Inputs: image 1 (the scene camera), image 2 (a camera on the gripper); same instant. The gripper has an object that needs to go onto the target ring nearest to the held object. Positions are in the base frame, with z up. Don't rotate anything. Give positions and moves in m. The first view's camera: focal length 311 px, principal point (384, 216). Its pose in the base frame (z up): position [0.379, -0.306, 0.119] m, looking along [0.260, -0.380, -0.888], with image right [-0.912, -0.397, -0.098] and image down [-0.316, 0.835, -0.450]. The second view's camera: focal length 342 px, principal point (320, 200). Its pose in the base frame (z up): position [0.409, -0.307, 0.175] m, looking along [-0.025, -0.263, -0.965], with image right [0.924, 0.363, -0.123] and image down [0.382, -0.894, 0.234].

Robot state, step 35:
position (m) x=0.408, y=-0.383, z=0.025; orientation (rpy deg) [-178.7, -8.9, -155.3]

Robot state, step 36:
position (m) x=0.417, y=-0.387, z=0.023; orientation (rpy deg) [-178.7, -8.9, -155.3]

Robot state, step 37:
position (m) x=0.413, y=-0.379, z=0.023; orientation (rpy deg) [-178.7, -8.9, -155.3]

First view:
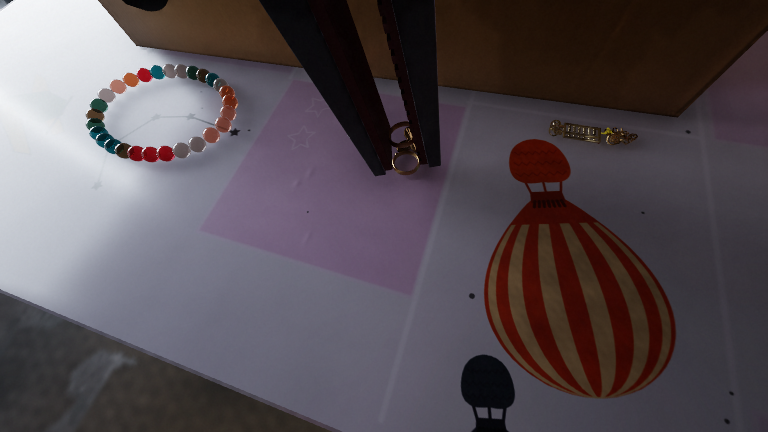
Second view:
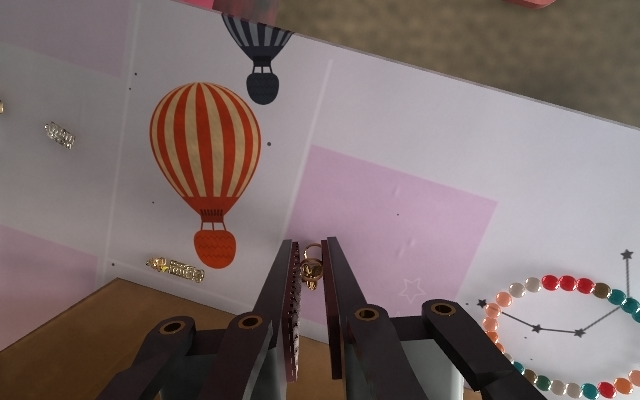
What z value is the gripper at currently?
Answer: 0.023
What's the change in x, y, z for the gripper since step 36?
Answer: x=-0.004, y=0.008, z=0.000
